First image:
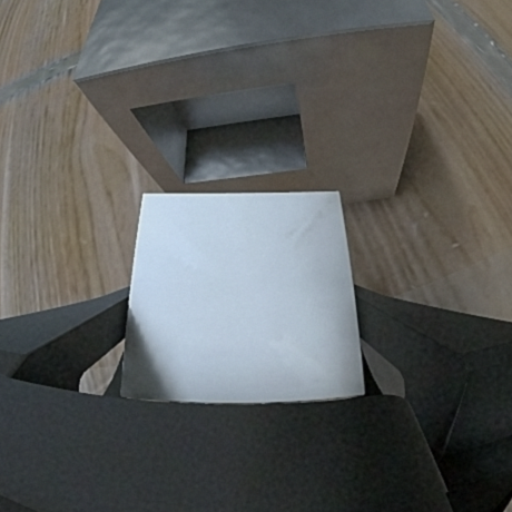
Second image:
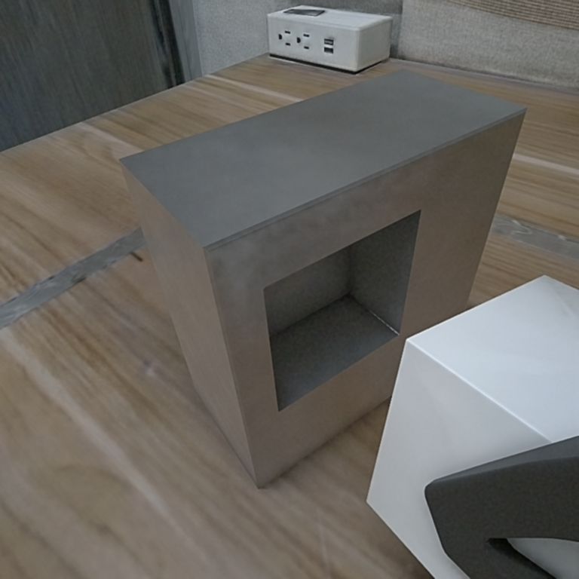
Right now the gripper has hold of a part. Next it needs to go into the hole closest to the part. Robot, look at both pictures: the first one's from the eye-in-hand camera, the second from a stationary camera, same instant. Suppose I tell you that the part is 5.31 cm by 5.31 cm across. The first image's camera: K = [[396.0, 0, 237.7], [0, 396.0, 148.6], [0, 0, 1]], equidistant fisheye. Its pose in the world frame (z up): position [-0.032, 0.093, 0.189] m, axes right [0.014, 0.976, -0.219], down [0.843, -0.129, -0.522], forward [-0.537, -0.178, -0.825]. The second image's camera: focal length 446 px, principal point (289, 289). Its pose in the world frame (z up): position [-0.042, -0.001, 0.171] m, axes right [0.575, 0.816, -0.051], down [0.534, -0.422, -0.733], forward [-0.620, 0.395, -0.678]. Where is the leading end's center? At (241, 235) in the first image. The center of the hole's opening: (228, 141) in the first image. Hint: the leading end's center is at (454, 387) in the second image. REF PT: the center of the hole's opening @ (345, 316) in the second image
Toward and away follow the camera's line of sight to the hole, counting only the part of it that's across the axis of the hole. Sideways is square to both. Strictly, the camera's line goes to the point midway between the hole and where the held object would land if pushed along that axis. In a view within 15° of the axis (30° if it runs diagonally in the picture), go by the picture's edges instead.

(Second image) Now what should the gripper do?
Swing the part's rear end 4° toward the bottom of the picture and 4° to the far side, pivoting on its leading end. Turn it 12° counterclockwise, as seen from its rear end. Shift the part 4.5 mm toward the bottom of the picture and 1.5 mm to the near side. Then push it straight in.
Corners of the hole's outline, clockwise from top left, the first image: (129, 109), (294, 81), (308, 168), (183, 183)
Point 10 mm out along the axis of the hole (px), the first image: (228, 165)
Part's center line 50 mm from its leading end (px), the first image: (242, 395)
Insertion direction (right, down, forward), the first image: [-0.01, -0.84, 0.54]
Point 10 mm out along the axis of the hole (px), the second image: (368, 335)
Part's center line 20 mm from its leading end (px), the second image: (527, 440)
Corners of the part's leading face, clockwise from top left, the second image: (405, 338), (544, 273), (485, 418), (365, 501)
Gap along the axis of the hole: 37.6 mm
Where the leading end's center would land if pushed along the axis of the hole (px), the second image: (357, 306)
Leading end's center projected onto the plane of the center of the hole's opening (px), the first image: (239, 138)

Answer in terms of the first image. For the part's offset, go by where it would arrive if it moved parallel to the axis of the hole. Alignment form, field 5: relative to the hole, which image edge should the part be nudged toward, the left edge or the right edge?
Left edge
